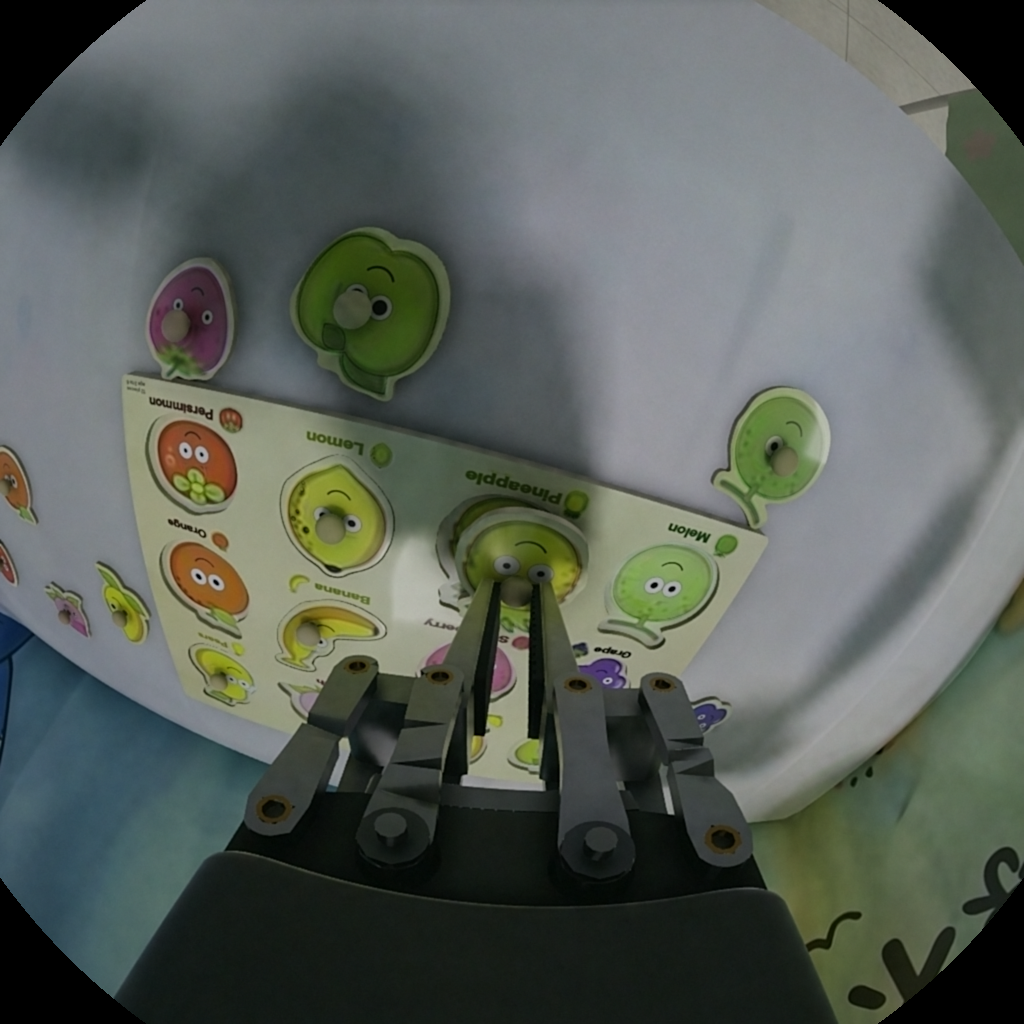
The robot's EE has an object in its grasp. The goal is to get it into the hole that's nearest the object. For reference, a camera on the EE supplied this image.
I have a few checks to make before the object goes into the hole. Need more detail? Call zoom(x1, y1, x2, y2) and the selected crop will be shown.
zoom(340, 410, 640, 710)
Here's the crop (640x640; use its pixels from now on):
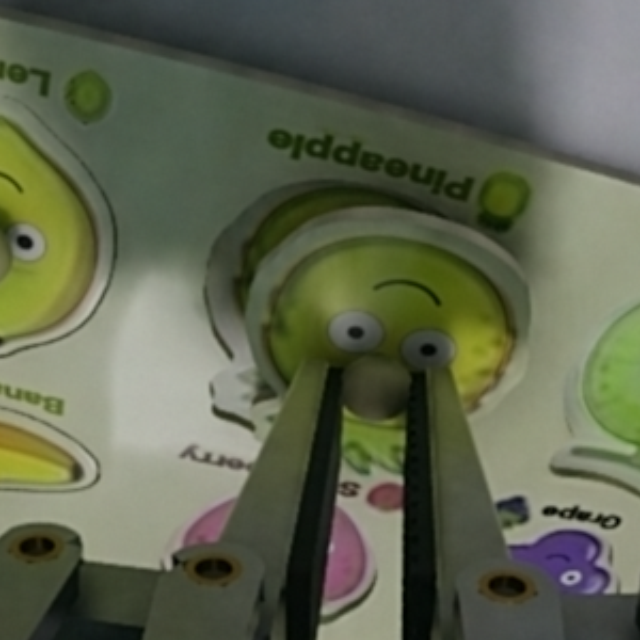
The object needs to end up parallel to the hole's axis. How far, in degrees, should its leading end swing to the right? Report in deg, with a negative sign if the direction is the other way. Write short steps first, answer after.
Leading end at (381, 355)
10 mm back along its center line: (378, 394)
If it were straight, that would be at (382, 390)
The difference has a component of 3.9 px to the left
At about 5.84 px/mm, that's 3.9 / 5.84 = 0.7 mm
Its rear end leans asin(0.7 / 10) = 4° that way, so its leading end points to the right
Final answer: -4
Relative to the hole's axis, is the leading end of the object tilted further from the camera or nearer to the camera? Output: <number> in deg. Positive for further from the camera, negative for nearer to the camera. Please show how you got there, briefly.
If it were straight, the object would be seen about 37° from end-on
It's seen about 42° from end-on
Its rear end leans 42 - 37 = 5° further from the camera, so its leading end points nearer to the camera
Final answer: -5
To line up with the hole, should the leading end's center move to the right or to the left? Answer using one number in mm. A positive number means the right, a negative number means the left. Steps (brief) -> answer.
Leading end at (381, 355), hole at (331, 333)
Gap along the axis ≈ 9.8 mm
Pushed straight in, it lands at (380, 324)
Its miss has a component of 48.6 px to the right
Scale that way ≈ 5.29 px/mm
Offset = 48.6 / 5.29 = 9.2 mm
Final answer: -9.2
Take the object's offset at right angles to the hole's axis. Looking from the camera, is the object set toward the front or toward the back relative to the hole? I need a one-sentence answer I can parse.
It is set toward the front.
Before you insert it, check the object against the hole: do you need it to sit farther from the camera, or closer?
Farther
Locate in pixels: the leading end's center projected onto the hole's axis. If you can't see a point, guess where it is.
(330, 364)
